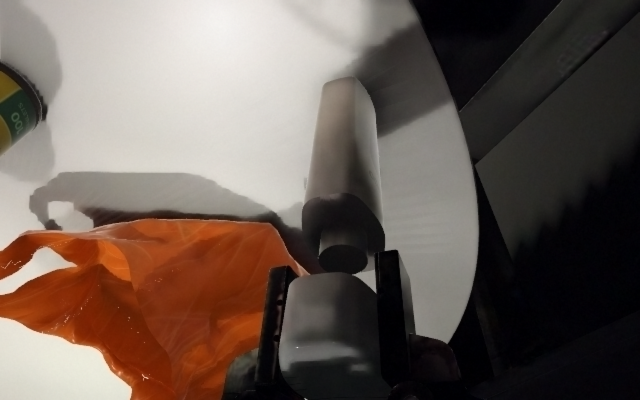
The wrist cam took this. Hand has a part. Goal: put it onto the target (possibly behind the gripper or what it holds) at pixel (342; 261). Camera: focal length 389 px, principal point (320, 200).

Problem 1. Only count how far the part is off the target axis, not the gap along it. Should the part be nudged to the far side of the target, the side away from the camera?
Yes
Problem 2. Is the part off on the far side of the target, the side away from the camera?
No
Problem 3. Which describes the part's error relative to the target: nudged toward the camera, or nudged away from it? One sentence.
It's nudged toward the camera.
